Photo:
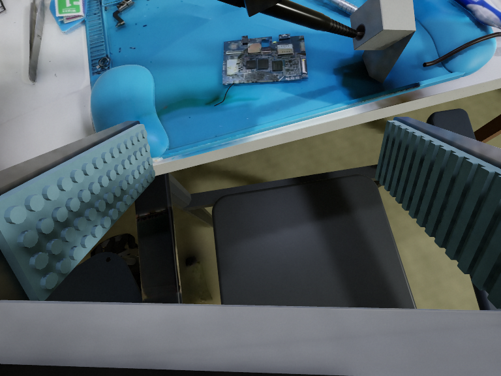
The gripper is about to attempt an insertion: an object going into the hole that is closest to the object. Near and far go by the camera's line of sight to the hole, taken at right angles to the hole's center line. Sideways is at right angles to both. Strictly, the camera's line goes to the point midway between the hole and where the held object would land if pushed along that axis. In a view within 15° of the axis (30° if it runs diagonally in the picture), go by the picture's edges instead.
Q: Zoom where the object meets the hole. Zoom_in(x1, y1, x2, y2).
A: zoom_in(310, 0, 410, 100)
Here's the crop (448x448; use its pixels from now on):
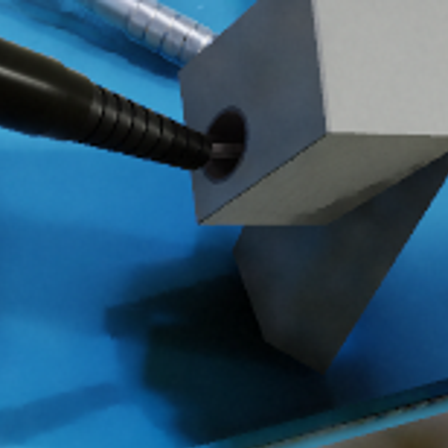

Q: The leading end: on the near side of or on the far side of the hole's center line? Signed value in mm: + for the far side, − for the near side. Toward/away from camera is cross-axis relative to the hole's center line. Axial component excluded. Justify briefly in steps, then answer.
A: Leading end at (202, 154), hole at (224, 145)
Gap along the axis ≈ 3.1 mm
Pushed straight in, it lands at (214, 154)
Its miss has a component of 7.3 px to the far side
Scale that way ≈ 3.51 px/mm
Offset = 7.3 / 3.51 = 2.1 mm
Answer: 2.1

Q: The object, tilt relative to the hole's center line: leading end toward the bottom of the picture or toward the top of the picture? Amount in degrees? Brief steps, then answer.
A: Leading end at (202, 154)
30 mm back along its center line: (94, 116)
If it were straight, that would be at (74, 152)
The difference has a component of 35.8 px toward the top of the picture
At about 6.38 px/mm, that's 35.8 / 6.38 = 5.6 mm
Its back end leans asin(5.6 / 30) = 11° that way, so its leading end points toward the bottom of the picture
Answer: down, 11°

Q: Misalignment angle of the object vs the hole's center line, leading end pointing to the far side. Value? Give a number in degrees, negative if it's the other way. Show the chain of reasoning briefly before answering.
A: If it were straight, the object would be seen about 50° from end-on
It's seen about 44° from end-on
Its back end leans 50 - 44 = 6° to the near side, so its leading end points to the far side
Answer: 6

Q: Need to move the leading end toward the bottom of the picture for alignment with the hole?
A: no

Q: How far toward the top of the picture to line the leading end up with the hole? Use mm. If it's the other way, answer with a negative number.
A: 1.6
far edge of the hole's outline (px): (204, 145)
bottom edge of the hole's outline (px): (217, 179)
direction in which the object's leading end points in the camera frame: [0.87, -0.06, 0.50]
